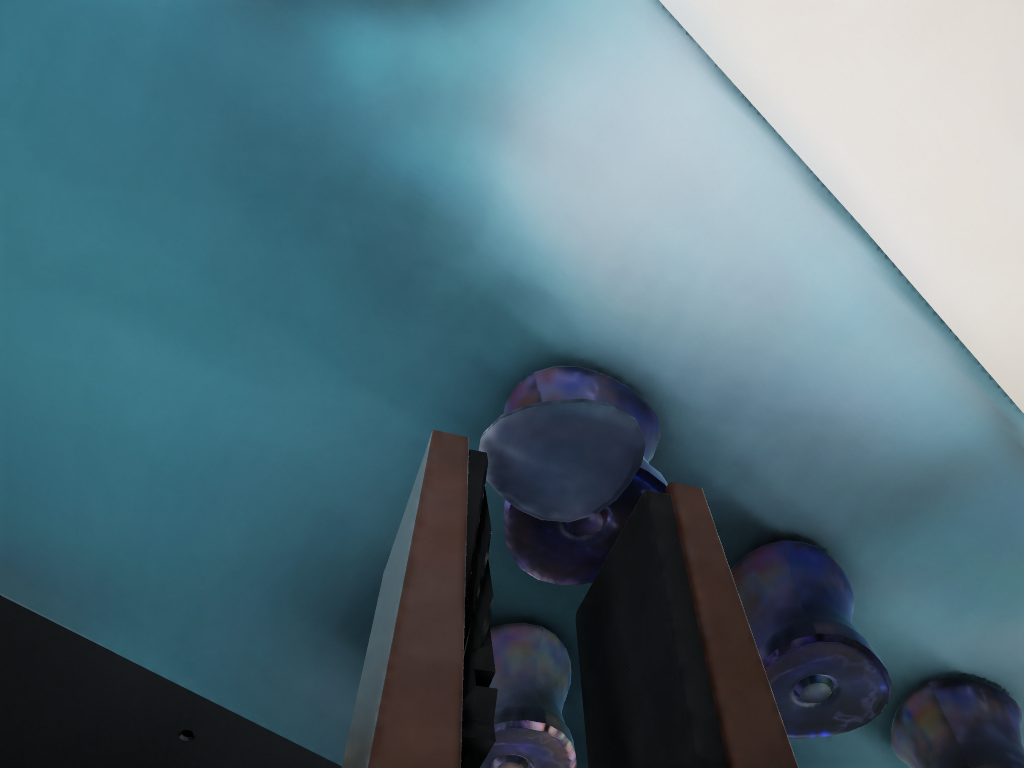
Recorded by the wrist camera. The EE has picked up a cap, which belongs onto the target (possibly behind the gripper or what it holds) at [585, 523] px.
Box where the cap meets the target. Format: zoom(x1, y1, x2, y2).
zoom(320, 160, 890, 730)
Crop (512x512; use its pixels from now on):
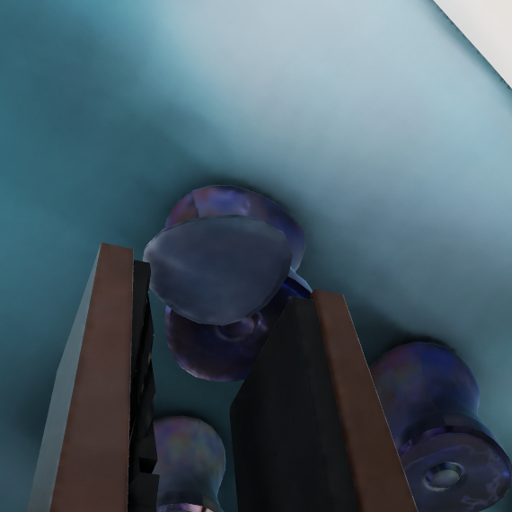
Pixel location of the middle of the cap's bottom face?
(217, 266)
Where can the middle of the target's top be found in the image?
(238, 326)
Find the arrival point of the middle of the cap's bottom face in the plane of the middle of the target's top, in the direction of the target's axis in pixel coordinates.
(216, 257)
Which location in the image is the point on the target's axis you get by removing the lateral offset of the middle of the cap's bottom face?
(239, 335)
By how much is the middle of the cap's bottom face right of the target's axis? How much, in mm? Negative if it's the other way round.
-2.0
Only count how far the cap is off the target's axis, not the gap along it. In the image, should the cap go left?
No
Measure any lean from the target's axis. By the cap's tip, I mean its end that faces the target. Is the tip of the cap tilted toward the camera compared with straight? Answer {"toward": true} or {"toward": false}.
{"toward": true}
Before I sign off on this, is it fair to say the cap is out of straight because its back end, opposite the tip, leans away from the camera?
Yes
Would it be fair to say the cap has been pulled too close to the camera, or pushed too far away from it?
pulled
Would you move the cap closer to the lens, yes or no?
No
